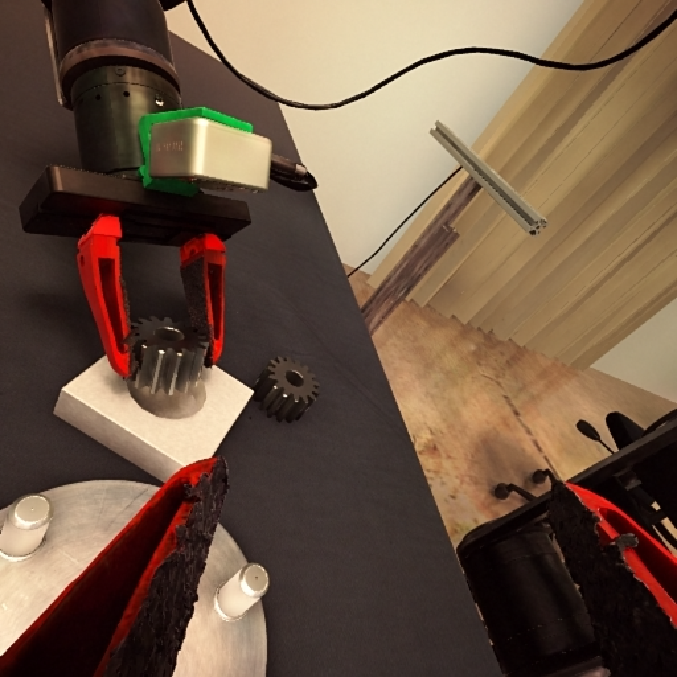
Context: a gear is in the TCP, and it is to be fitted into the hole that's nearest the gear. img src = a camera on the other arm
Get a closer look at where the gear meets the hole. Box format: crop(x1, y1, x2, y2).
crop(40, 280, 240, 480)
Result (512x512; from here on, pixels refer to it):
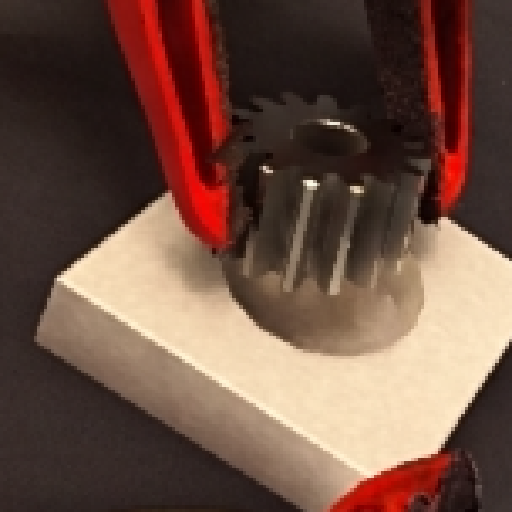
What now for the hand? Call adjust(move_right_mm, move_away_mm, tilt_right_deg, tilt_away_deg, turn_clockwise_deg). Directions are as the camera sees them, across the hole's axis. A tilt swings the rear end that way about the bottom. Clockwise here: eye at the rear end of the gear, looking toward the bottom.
adjust(7.3, 0.6, 13, -14, 0)
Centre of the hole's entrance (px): [328, 273]
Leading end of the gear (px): [307, 239]
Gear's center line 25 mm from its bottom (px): [329, 139]
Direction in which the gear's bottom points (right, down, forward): [-0.33, 0.87, 0.36]
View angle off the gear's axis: 59 degrees
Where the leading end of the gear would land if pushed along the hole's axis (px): [296, 260]
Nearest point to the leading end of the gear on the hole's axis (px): [339, 252]
